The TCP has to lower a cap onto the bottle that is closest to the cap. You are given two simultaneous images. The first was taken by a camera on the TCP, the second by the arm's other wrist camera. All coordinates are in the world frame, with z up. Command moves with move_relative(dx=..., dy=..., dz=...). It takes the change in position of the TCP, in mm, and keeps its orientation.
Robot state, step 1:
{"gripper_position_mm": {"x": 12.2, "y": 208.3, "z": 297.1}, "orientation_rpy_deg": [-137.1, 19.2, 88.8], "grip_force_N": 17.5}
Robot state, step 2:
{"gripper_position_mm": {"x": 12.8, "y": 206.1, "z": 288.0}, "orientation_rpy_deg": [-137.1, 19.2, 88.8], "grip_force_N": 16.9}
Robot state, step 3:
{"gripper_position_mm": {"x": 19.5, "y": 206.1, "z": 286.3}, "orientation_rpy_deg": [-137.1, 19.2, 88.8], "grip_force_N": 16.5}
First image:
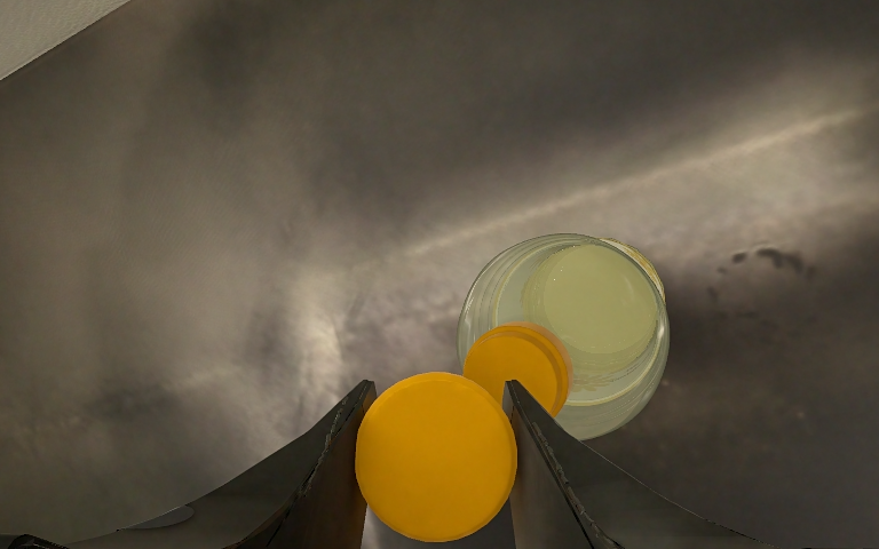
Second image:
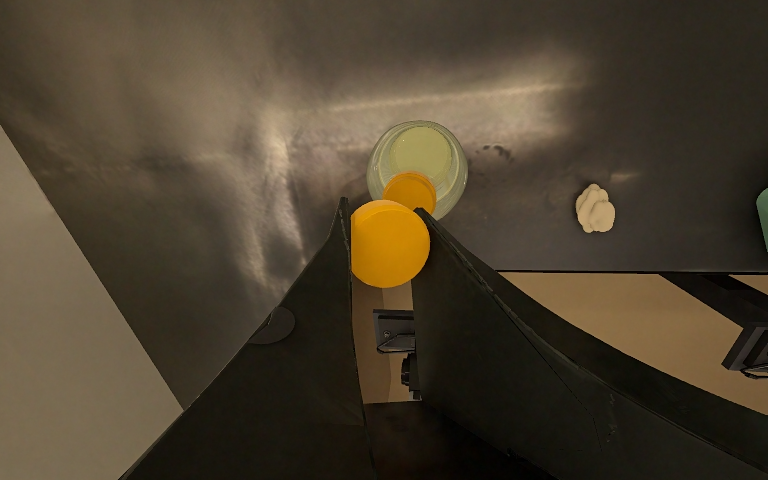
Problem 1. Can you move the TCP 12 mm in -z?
move_relative(dx=0.0, dy=0.0, dz=-12.0)
